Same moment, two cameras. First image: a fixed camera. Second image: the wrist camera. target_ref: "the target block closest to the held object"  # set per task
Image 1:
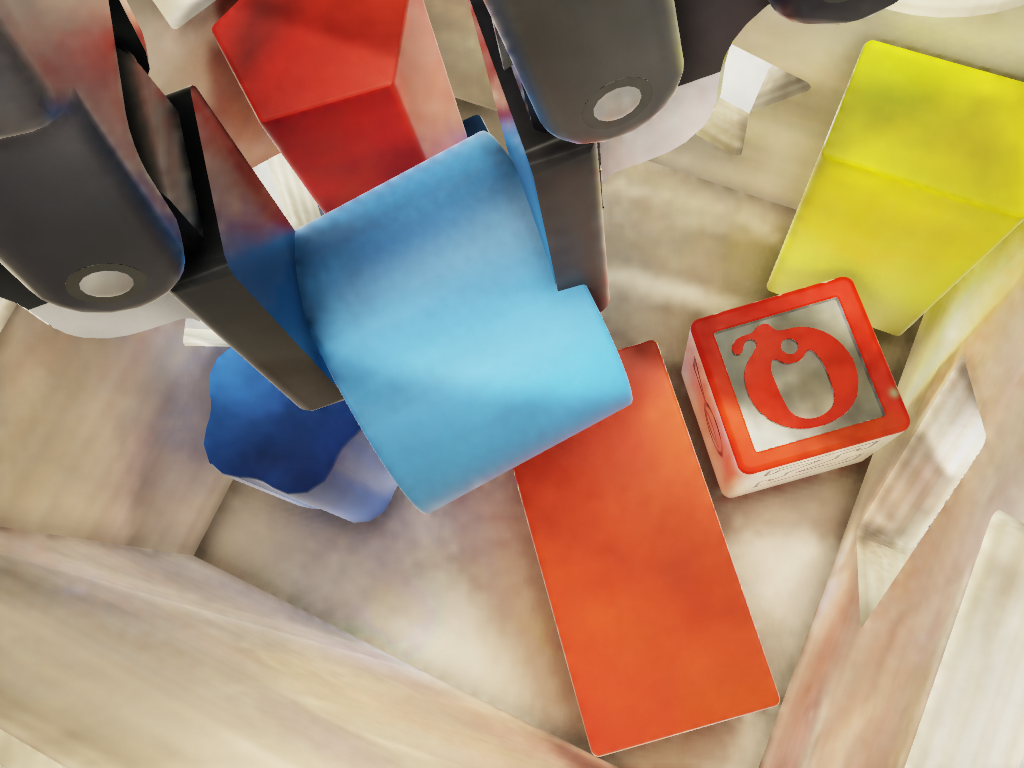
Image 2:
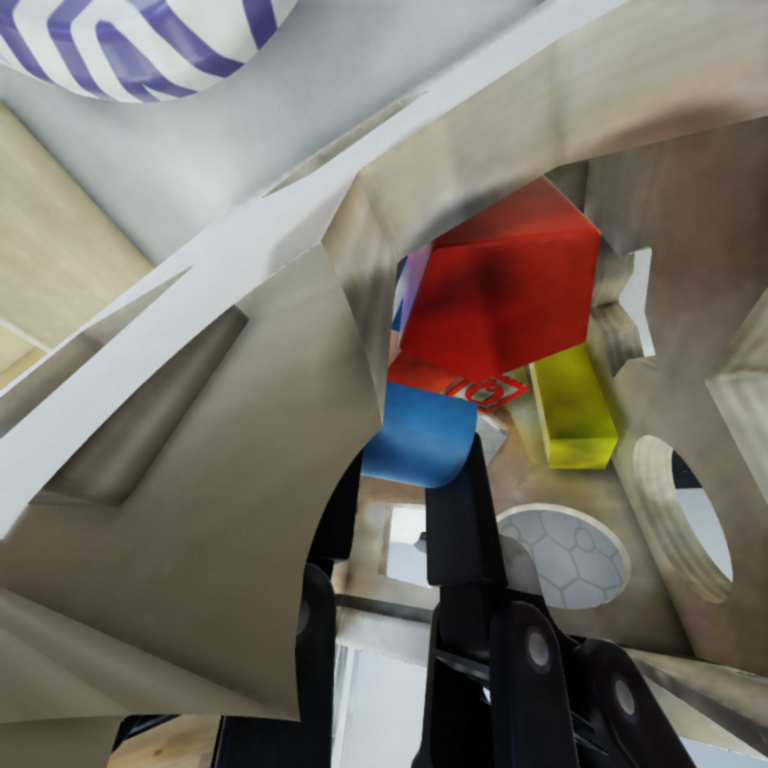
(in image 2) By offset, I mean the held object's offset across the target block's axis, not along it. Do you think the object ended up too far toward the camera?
Yes
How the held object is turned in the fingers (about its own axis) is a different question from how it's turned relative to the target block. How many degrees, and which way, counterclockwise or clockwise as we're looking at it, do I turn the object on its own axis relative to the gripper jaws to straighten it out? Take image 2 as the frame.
10.5 degrees clockwise
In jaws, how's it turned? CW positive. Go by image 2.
-10.5°
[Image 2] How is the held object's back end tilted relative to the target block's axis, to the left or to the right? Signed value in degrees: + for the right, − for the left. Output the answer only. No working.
-0.9
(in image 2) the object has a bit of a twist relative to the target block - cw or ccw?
ccw
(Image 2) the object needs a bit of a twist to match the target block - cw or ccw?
cw
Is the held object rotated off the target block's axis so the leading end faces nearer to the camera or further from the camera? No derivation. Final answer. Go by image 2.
Nearer
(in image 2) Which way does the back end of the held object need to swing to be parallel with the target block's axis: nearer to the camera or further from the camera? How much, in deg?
Nearer, 3.6°
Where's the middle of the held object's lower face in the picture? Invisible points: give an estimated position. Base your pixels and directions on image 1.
(455, 321)
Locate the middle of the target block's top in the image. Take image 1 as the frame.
(626, 535)
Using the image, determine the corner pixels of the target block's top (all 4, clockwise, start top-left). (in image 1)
(488, 386), (656, 335), (785, 706), (592, 760)
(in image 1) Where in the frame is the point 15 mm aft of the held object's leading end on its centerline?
(435, 285)
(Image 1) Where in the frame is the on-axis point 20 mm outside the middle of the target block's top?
(625, 520)
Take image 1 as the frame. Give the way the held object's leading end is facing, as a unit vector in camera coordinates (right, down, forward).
[0.10, 0.22, 0.97]
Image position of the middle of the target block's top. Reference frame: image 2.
(403, 393)
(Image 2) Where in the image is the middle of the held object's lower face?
(400, 423)
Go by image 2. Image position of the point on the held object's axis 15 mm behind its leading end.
(395, 469)
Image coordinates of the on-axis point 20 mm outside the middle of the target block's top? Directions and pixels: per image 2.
(400, 428)
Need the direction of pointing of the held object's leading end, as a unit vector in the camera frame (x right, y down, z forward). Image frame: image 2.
[0.13, -0.82, 0.56]
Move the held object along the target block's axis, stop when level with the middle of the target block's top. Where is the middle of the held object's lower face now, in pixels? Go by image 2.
(407, 346)
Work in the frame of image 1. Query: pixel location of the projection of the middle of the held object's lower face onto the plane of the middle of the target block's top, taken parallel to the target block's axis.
(495, 392)
